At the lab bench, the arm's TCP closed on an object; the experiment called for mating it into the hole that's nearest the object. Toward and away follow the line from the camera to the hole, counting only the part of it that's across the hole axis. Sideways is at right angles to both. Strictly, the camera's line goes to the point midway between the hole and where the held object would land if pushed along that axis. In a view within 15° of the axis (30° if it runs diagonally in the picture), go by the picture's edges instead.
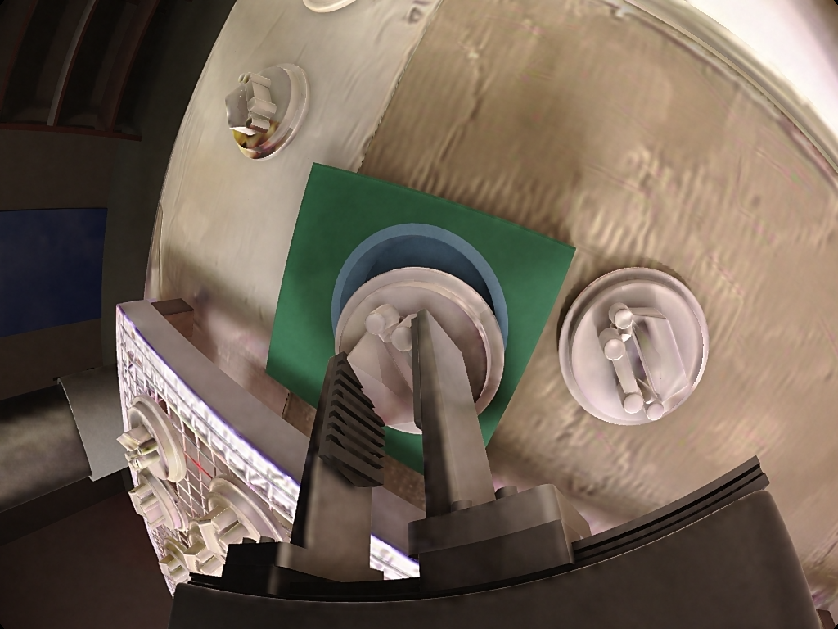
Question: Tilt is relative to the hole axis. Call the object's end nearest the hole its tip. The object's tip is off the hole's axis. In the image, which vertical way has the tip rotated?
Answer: Up
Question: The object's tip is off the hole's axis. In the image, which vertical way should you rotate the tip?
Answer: Down
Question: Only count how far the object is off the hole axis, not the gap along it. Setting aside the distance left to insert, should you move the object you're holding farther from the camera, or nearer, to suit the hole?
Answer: Farther
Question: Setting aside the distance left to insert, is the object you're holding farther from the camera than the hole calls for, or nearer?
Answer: Nearer
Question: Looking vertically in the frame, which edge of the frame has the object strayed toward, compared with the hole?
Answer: The bottom edge
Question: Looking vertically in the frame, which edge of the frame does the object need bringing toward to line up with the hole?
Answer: The top edge
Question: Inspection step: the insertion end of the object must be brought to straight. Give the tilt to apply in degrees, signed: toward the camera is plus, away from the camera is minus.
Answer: 8°
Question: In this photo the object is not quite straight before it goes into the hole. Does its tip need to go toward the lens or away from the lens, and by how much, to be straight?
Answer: Toward the lens, 8°
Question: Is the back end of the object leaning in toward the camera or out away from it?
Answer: toward
